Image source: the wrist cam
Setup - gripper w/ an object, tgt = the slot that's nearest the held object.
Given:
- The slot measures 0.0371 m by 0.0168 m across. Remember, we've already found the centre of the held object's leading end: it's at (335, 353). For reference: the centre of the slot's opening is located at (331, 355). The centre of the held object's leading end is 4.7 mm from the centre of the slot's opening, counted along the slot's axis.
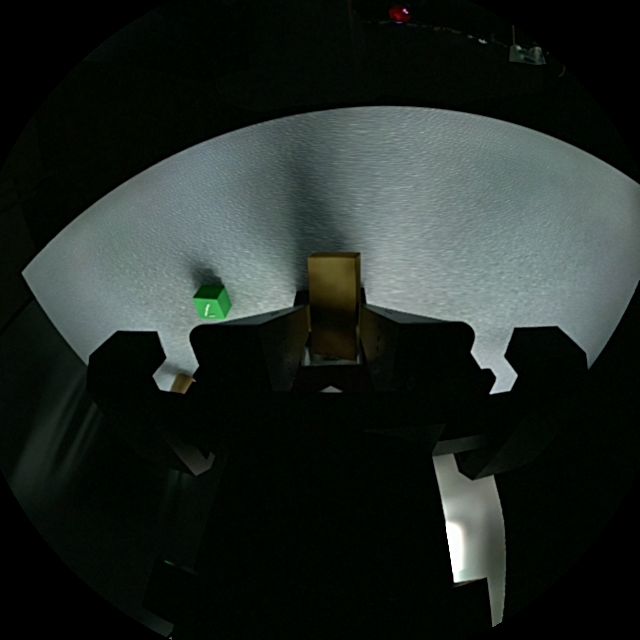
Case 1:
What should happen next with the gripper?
Swing the object's rear end 2.1° left and 11.9° toward the camera, pivoting on its leading end. Twist it 18.5° counterclockwise, as seen from its rear end. Move the object 2.5 mm left and 2.8 mm away from the camera. Then guide it straight in.
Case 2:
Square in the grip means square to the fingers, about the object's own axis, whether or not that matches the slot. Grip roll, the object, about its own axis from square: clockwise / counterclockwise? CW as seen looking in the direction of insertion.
clockwise
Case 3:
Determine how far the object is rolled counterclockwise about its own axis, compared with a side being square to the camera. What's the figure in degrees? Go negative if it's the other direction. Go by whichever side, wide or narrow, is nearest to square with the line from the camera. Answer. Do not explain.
-22.2
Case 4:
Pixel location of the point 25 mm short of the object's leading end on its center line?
(333, 321)
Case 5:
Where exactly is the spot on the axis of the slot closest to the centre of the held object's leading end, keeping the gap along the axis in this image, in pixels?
(331, 351)
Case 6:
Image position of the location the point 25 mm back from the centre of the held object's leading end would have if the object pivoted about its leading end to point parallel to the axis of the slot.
(332, 326)
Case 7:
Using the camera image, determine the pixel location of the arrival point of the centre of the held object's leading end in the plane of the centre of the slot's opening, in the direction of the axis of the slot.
(335, 358)
